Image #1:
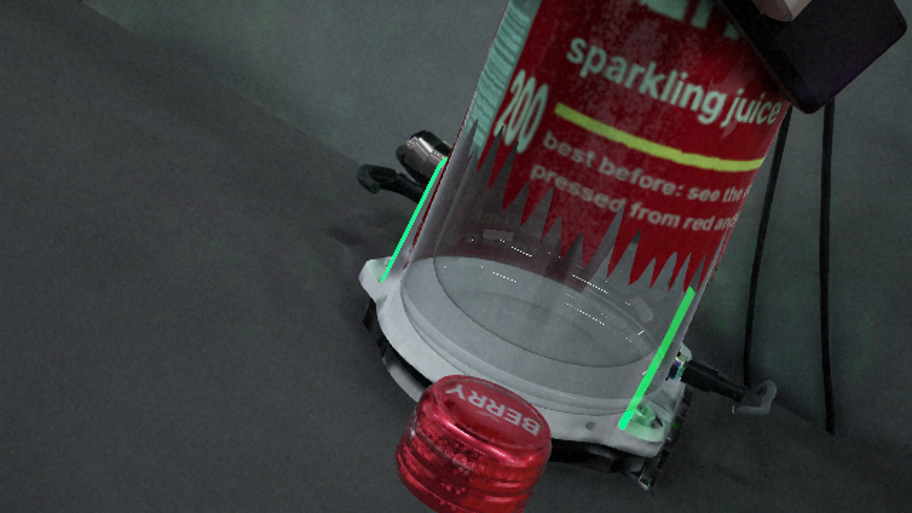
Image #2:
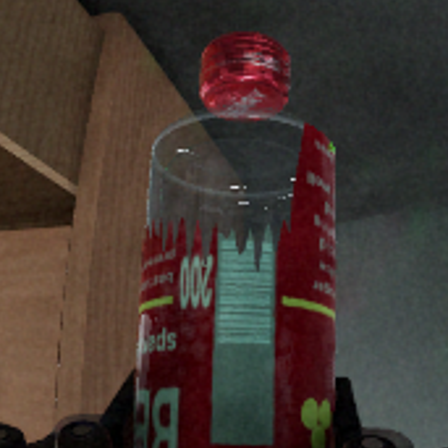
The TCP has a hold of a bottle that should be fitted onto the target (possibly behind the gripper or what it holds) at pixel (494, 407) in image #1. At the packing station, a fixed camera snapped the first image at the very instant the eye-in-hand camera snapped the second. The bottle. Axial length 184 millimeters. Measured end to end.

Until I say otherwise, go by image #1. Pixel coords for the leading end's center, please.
(525, 345)
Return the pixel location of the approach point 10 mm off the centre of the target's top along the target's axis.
(514, 364)
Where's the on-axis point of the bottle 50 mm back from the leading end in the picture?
(623, 109)
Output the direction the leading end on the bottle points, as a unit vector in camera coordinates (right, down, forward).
[-0.33, 0.87, 0.38]
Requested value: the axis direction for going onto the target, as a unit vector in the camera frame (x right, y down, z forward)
[-0.38, 0.86, 0.35]
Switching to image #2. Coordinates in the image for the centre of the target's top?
(243, 105)
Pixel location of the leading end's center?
(243, 147)
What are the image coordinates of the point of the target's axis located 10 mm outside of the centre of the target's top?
(242, 133)
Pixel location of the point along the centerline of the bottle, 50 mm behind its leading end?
(236, 312)
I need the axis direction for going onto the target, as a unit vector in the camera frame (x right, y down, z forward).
[0.02, -0.97, 0.23]
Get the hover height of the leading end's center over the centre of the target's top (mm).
14 mm
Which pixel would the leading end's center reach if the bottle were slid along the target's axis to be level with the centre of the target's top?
(245, 106)
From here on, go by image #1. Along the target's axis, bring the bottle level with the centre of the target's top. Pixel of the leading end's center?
(496, 406)
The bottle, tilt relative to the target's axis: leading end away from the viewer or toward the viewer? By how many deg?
away, 2°
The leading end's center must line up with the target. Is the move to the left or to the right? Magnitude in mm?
0 mm
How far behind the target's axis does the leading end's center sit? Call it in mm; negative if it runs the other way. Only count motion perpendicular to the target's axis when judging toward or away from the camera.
1
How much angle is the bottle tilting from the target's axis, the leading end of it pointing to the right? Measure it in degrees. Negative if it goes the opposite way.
3
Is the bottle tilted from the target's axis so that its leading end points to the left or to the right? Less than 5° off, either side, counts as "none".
none
